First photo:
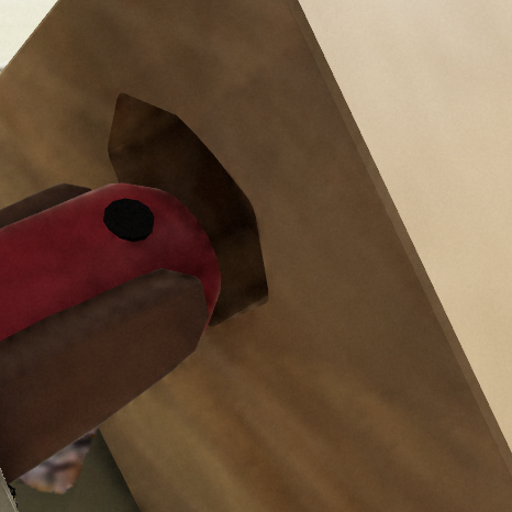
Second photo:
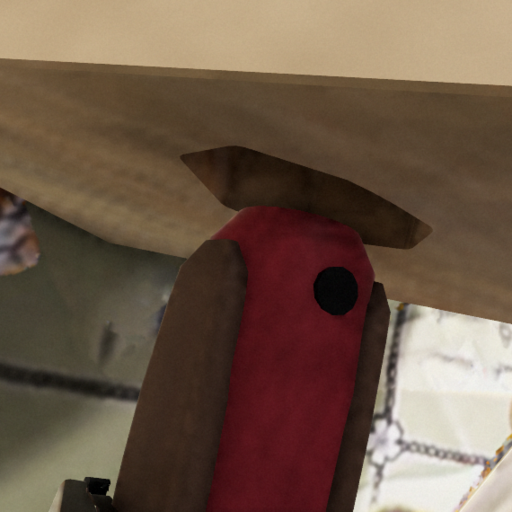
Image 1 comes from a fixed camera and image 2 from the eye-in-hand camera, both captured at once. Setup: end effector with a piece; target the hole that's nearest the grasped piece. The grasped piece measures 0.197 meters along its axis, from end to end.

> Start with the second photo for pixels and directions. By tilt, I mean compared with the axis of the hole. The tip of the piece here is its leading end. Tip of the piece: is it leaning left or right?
Left.
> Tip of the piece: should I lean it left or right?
Right.
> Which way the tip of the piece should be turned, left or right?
It should be turned to the right.
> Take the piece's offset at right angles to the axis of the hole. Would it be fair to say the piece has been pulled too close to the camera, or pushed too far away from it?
pushed
